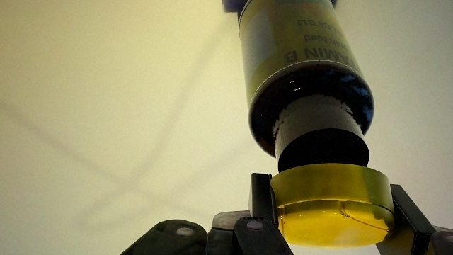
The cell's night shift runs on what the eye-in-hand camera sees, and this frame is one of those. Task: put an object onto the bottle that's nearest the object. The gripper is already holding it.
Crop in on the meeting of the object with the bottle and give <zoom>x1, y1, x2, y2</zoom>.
<zoom>253, 55, 453, 255</zoom>
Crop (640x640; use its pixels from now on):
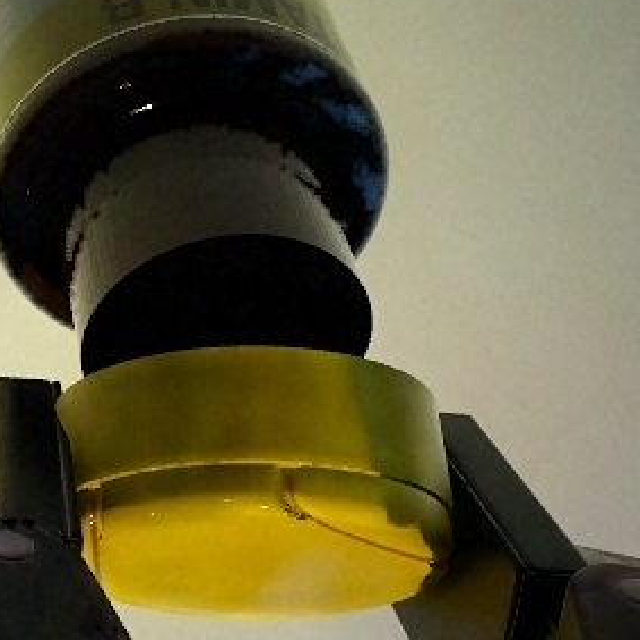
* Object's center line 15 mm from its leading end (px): x=247, y=558
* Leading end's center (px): x=241, y=417
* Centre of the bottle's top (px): x=225, y=345
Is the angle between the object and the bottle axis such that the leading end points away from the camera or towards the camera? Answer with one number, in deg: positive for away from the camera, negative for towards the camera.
-21
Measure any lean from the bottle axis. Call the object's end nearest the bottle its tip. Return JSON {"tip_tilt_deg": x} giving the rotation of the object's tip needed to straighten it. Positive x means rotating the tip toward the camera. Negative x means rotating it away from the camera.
{"tip_tilt_deg": -21}
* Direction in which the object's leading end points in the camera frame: [0.06, -0.89, 0.45]
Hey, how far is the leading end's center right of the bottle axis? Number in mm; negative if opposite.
-0.4
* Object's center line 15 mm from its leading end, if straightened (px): x=271, y=531
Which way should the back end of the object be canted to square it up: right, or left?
It should be canted right.
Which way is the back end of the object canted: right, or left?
It's canted left.
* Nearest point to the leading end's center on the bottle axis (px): x=244, y=415
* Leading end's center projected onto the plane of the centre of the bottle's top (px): x=222, y=347
